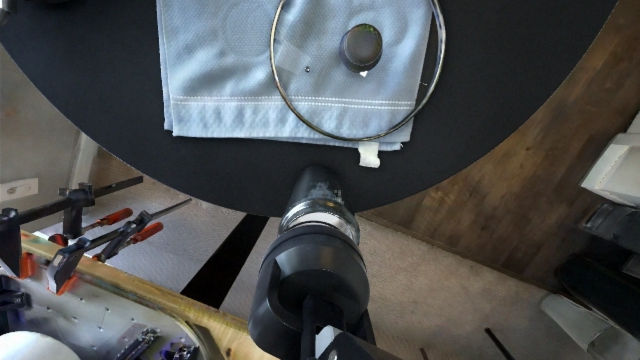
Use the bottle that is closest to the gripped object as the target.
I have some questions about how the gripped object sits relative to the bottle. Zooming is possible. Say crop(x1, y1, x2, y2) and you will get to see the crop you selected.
crop(230, 170, 400, 340)
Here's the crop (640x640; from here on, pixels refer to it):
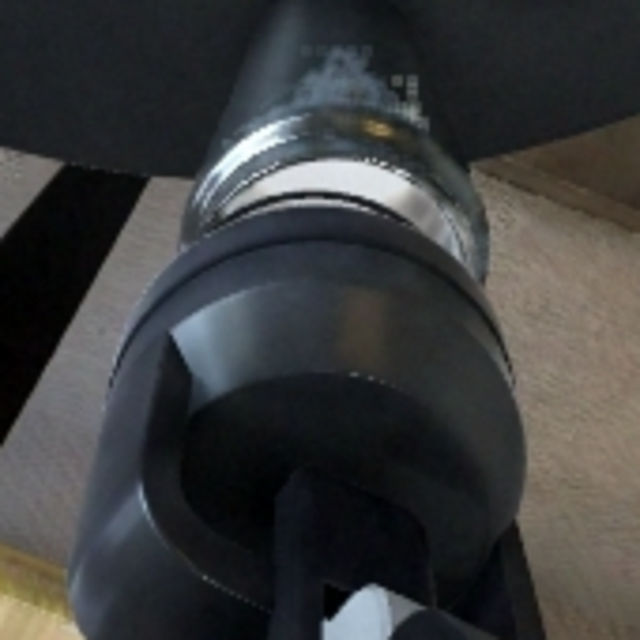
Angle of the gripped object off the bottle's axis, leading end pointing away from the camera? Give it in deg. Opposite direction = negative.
0
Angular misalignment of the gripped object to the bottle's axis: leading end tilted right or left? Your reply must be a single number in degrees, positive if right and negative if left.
-2
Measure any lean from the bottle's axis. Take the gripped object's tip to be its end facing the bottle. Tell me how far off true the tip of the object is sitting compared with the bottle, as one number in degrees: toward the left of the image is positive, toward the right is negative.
2°
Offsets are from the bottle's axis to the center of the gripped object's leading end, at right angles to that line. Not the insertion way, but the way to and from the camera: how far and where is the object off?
4 mm too close to the camera
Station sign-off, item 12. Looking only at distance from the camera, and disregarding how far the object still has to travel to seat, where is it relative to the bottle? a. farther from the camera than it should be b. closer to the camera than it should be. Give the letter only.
b
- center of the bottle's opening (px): (334, 290)
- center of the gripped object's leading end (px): (311, 328)
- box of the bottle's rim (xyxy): [196, 162, 472, 411]
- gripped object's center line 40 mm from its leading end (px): (313, 454)
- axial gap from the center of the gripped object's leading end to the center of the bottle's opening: 23 mm
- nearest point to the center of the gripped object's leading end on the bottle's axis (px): (334, 344)
